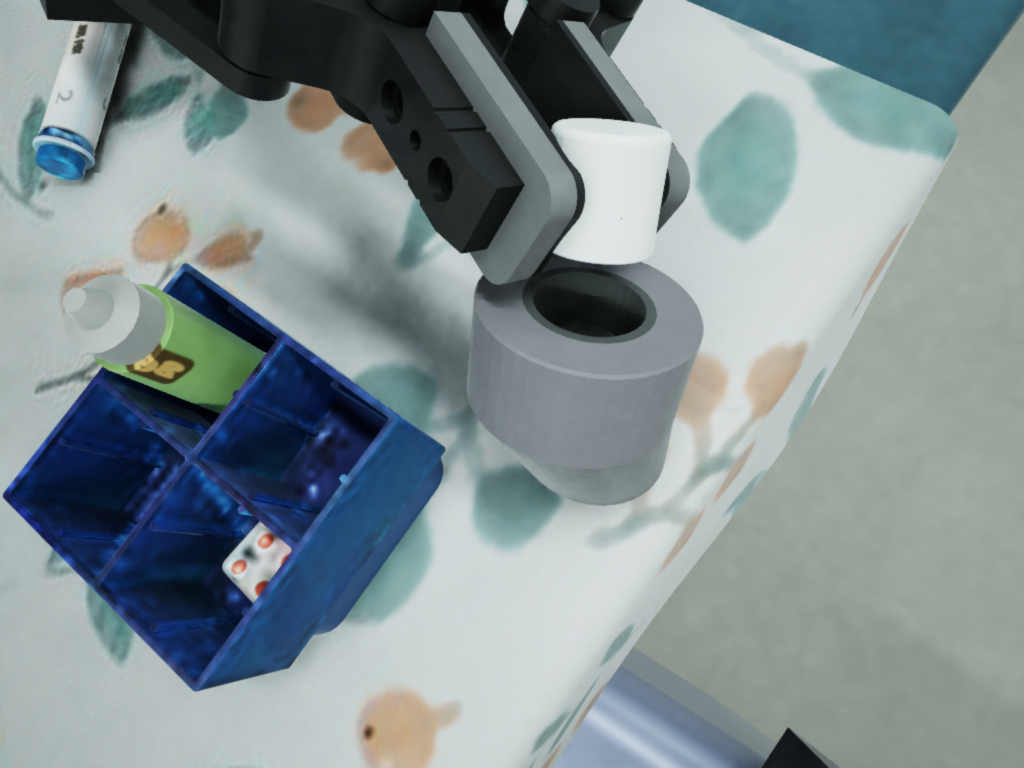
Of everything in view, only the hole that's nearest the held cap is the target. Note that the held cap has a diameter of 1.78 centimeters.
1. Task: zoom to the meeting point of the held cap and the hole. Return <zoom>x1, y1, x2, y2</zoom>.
<zoom>410, 60, 730, 380</zoom>
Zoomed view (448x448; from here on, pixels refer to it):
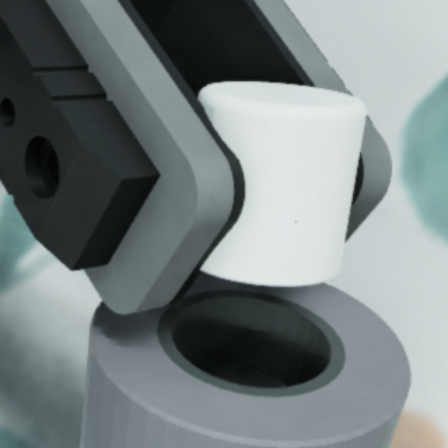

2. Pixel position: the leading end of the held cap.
(260, 262)

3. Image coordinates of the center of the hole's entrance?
(251, 339)

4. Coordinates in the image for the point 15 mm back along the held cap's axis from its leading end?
(278, 125)

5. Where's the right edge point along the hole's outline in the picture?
(331, 355)

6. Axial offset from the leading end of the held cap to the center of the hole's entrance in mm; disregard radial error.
11.4 mm

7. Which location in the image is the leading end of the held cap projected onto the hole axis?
(268, 256)

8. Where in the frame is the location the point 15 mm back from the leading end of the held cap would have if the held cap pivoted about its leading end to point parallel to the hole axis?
(286, 134)

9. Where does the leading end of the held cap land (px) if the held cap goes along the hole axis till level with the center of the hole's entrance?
(243, 345)

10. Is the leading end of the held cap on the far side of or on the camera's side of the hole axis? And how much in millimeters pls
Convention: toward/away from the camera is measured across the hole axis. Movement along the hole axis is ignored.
Camera's side, 1.6 mm

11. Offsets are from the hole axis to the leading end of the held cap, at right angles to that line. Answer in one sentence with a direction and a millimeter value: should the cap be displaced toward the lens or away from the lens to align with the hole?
It should be displaced 1.6 mm away from the lens.

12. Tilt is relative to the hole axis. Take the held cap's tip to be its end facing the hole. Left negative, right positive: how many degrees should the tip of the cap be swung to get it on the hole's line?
-4°

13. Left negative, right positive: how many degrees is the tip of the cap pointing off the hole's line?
4°

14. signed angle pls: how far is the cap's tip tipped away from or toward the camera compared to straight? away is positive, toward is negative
-11°
